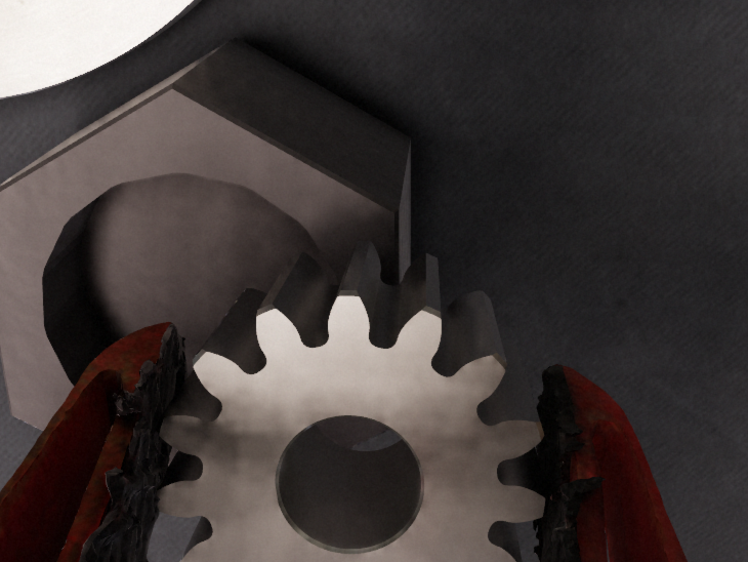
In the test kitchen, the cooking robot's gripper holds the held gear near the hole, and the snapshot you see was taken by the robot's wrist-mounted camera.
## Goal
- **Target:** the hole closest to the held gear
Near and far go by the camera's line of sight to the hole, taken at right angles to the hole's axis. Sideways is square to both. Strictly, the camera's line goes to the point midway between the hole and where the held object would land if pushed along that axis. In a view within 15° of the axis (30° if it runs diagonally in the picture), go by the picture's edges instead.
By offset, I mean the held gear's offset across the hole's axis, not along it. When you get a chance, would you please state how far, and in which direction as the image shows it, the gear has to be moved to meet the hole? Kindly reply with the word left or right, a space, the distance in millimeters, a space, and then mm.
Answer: left 25.9 mm
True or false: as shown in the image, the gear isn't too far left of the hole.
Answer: True
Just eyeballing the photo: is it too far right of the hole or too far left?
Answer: It's too far right.
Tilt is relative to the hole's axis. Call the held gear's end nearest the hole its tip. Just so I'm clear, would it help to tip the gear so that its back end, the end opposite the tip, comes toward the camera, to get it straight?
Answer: No
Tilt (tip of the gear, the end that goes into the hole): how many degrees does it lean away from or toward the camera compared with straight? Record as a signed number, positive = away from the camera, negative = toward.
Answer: 9°
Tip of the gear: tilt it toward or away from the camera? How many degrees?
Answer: Toward, 9°
